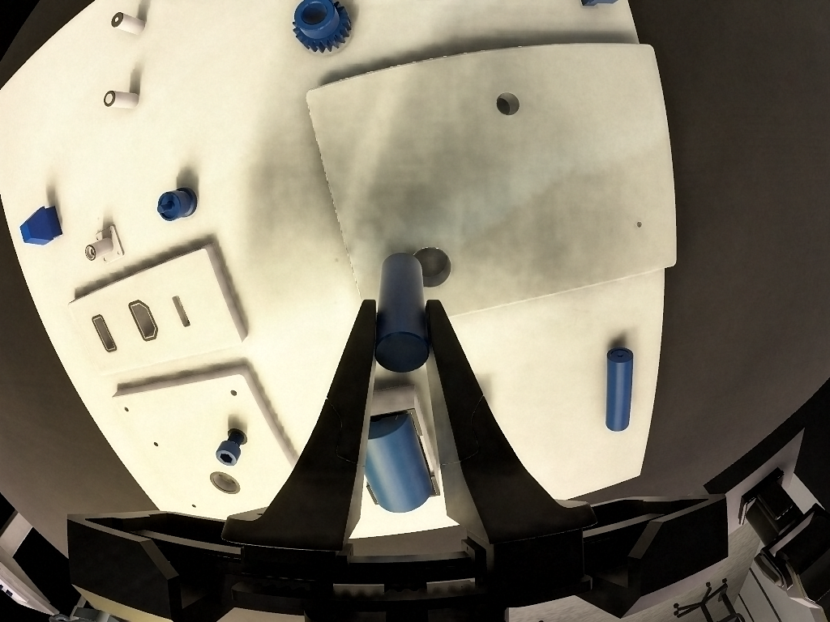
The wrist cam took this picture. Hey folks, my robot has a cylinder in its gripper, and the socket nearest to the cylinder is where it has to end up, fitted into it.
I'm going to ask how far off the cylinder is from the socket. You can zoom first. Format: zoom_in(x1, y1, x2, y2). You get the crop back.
zoom_in(310, 230, 480, 400)
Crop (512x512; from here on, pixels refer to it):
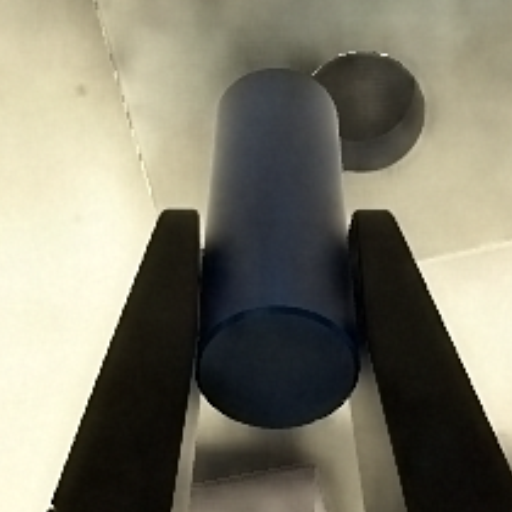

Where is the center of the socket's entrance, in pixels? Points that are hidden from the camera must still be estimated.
(362, 112)

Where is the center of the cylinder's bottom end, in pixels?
(276, 120)

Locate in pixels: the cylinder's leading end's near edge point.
(270, 66)

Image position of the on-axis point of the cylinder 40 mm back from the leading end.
(276, 314)

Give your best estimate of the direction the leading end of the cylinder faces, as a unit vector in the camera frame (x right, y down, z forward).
[-0.03, -0.58, 0.81]

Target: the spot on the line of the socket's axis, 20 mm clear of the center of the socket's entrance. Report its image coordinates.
(372, 160)

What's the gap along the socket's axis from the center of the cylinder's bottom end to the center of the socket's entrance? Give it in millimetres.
3.7 mm

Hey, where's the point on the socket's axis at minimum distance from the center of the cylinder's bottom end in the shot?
(364, 120)

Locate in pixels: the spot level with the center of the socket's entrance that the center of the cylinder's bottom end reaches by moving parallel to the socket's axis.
(276, 113)

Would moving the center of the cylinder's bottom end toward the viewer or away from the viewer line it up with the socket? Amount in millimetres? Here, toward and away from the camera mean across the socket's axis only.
Away, 0.9 mm

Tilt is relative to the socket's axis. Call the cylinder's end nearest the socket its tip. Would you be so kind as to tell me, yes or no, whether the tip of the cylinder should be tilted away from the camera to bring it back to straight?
Yes

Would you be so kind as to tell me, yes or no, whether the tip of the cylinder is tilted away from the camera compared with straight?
No

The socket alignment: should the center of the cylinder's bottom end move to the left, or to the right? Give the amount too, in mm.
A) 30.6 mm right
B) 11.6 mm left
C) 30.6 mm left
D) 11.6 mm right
D

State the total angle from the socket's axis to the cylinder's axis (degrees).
13°
